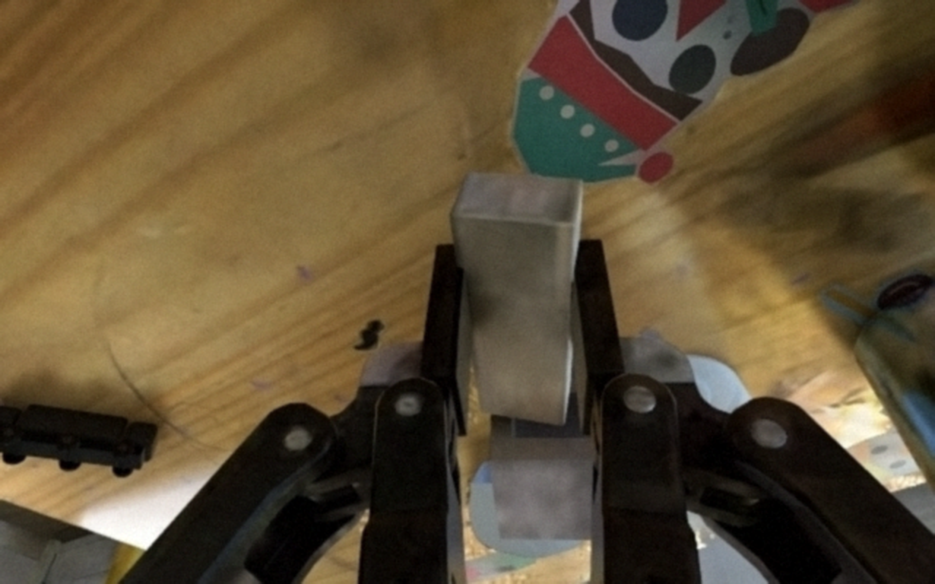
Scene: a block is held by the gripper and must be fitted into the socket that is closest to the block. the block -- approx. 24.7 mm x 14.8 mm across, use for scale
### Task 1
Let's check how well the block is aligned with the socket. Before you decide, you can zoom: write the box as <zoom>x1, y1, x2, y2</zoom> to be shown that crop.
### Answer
<zoom>220, 110, 670, 560</zoom>
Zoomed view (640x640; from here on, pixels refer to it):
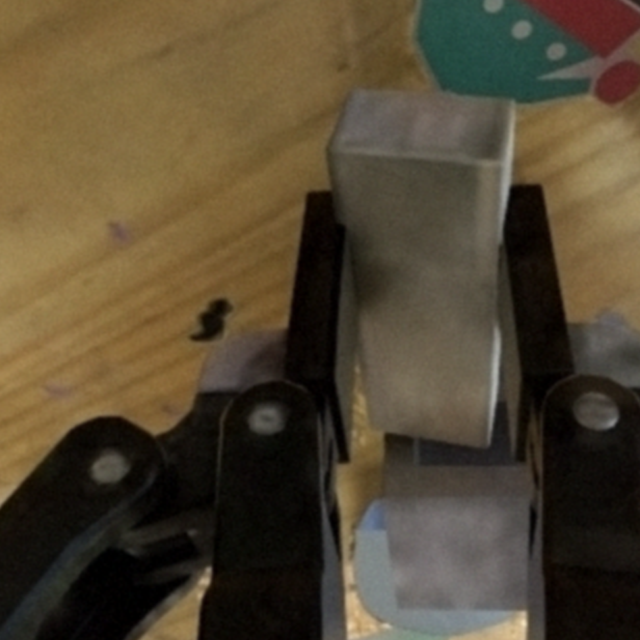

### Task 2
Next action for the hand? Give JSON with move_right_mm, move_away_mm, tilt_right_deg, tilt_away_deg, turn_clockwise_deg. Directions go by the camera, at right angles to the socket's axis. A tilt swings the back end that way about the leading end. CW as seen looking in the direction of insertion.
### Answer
{"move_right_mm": 8.7, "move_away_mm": -3.0, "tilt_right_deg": 0, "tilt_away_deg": 4, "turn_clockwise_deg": -11}

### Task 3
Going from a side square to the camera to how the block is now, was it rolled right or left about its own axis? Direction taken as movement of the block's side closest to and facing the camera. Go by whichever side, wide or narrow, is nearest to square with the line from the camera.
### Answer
left

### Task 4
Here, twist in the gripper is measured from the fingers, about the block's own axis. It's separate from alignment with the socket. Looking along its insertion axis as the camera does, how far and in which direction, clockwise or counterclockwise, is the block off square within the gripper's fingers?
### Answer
It's 11° clockwise off square in the fingers.

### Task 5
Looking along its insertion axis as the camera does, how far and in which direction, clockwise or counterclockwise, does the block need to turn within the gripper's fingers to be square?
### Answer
It needs to turn 11° counterclockwise in the fingers.

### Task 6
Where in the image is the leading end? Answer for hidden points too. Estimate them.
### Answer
(433, 409)

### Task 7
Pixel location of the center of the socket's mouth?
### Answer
(476, 432)

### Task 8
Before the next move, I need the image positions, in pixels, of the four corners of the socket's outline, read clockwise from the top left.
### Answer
(414, 402), (535, 400), (543, 465), (414, 466)

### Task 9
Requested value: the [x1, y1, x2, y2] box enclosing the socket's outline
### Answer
[414, 400, 543, 466]

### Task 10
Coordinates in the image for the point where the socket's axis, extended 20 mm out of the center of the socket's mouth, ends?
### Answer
(477, 372)

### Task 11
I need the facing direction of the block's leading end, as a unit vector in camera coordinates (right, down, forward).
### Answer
[0.10, 0.67, 0.74]

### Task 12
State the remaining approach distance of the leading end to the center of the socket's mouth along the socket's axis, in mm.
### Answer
4.1 mm

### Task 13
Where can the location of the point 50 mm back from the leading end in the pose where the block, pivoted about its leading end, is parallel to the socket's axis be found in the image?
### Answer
(424, 230)

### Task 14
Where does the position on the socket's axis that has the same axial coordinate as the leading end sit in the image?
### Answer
(476, 421)

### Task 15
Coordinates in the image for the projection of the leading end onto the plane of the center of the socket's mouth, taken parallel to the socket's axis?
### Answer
(434, 420)

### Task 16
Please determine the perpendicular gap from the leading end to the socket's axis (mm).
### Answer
9.2 mm
